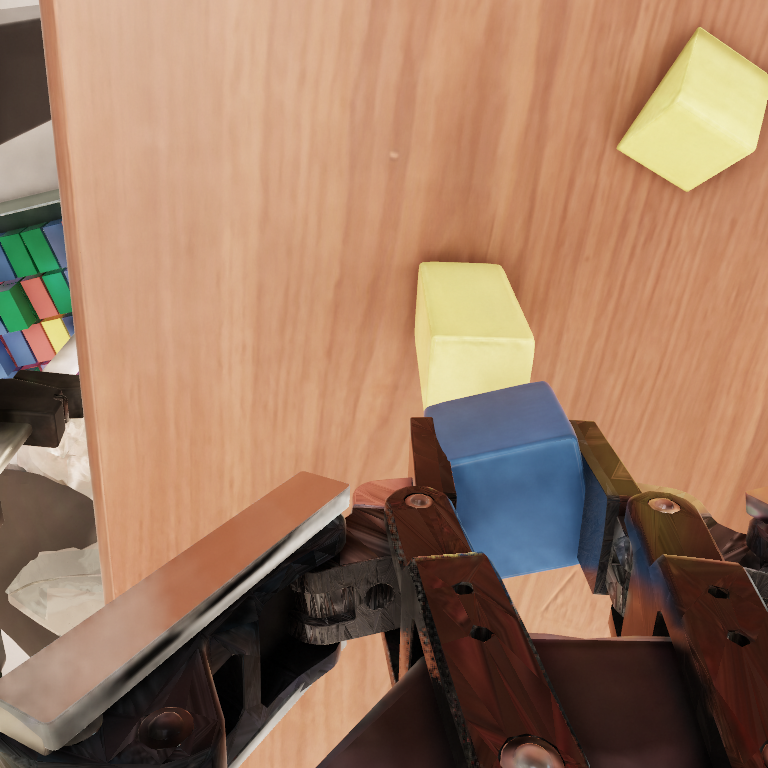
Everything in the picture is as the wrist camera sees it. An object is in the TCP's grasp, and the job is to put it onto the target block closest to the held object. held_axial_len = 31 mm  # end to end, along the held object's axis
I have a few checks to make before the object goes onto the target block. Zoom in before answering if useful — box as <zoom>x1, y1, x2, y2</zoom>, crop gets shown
<zoom>330, 290, 690, 650</zoom>
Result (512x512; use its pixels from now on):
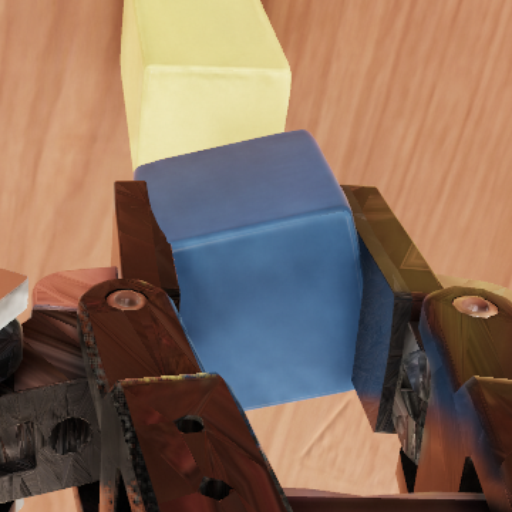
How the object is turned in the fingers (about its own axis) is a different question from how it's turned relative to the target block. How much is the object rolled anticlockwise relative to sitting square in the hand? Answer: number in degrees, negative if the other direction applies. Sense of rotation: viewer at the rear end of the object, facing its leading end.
15
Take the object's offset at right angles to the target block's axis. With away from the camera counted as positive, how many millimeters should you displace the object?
2.4 mm
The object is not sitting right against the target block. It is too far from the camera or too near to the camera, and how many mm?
Too near to the camera, by 2.4 mm.
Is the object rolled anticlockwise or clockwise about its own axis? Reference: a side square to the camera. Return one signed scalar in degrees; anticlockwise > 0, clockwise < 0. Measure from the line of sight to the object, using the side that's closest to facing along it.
-4
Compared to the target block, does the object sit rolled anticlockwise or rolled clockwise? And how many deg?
anticlockwise, 16°
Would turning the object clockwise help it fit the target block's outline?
Yes.
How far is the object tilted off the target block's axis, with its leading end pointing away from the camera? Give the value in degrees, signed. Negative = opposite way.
8
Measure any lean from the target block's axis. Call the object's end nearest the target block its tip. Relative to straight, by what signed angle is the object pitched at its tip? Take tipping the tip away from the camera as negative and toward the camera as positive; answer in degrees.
-8°
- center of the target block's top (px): (212, 134)
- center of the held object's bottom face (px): (234, 223)
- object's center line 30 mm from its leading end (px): (261, 320)
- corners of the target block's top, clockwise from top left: (144, 66), (295, 70), (275, 198), (134, 195)
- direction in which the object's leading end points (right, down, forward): [0.01, -0.38, 0.93]
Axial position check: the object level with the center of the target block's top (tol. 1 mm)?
no
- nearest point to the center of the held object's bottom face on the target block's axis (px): (238, 234)
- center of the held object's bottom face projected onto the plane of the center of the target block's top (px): (208, 125)
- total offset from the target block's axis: 2.4 mm
